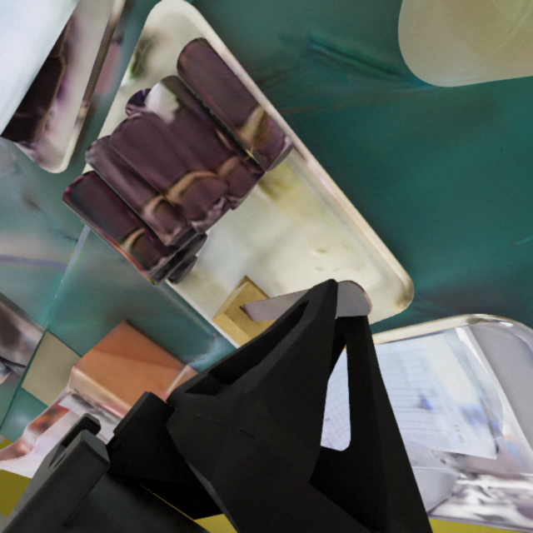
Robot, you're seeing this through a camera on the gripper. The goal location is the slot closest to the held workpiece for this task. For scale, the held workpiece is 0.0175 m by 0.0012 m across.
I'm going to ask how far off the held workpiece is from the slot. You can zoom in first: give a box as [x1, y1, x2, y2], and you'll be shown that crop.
[200, 240, 300, 340]
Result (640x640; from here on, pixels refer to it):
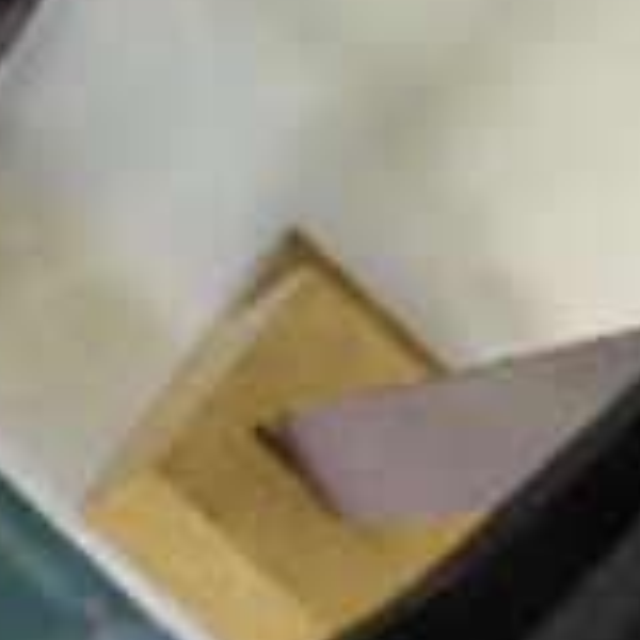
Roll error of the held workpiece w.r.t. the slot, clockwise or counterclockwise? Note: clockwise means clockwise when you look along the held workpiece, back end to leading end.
Clockwise
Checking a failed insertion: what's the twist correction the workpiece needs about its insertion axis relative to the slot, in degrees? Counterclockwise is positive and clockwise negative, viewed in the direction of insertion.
17°
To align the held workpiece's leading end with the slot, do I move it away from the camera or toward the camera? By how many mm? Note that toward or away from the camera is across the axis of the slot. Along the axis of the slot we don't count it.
Away, 5.1 mm
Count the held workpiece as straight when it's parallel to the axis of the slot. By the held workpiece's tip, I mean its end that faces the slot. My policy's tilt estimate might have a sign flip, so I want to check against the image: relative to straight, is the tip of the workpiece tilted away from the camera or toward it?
The tip is tilted away from the camera.
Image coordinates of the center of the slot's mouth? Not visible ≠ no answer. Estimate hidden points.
(301,471)
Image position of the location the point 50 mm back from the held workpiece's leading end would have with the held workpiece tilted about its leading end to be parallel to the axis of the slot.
(484,379)
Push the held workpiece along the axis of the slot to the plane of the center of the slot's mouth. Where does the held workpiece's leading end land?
(271,480)
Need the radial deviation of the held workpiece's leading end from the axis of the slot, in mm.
5.2 mm
